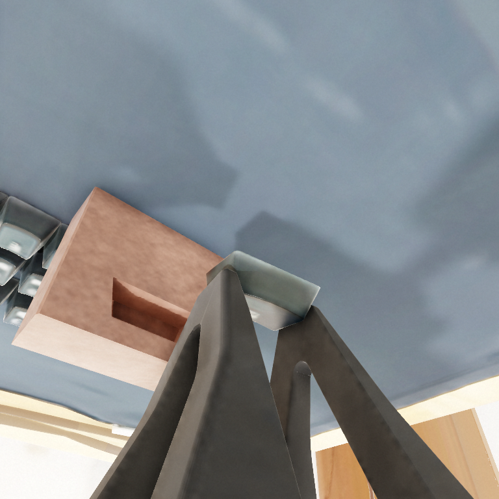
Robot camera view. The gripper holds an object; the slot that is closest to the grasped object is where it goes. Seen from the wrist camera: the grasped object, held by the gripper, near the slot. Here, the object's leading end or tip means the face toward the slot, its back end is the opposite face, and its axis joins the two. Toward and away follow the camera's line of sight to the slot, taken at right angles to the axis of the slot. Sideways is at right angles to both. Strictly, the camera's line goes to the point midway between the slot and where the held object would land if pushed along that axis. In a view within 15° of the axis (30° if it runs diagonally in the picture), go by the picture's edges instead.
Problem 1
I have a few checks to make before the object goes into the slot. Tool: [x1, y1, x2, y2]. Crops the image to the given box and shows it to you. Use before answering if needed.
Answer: [40, 210, 320, 490]
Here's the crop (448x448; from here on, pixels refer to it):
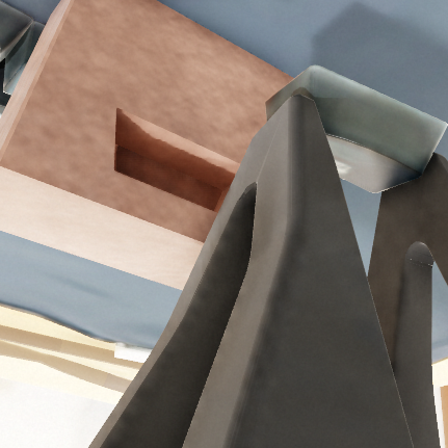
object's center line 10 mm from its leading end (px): [356, 133]
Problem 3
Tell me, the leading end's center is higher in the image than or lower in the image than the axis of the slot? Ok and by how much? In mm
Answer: 13.5 mm lower
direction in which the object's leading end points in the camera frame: [-0.53, 0.42, 0.73]
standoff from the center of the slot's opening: 22.3 mm
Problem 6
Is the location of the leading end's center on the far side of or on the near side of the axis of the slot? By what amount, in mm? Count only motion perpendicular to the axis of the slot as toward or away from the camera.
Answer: 9.6 mm to the far side
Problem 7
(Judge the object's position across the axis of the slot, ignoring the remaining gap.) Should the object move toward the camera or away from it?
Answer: toward
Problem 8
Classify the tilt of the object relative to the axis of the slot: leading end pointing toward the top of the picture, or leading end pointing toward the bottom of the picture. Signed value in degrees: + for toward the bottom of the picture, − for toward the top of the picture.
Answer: -0.6
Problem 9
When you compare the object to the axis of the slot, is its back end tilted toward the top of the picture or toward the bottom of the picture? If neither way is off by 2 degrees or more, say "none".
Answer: none
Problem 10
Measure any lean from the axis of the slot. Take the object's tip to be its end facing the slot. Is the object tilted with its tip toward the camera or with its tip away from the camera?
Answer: It's tilted 13.0° with its tip away from the camera.
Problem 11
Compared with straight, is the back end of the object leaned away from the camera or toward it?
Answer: Toward the camera
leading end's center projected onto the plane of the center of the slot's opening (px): [253, 200]
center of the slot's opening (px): [182, 166]
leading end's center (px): [325, 152]
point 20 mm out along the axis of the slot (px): [242, 117]
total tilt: 13.1 degrees
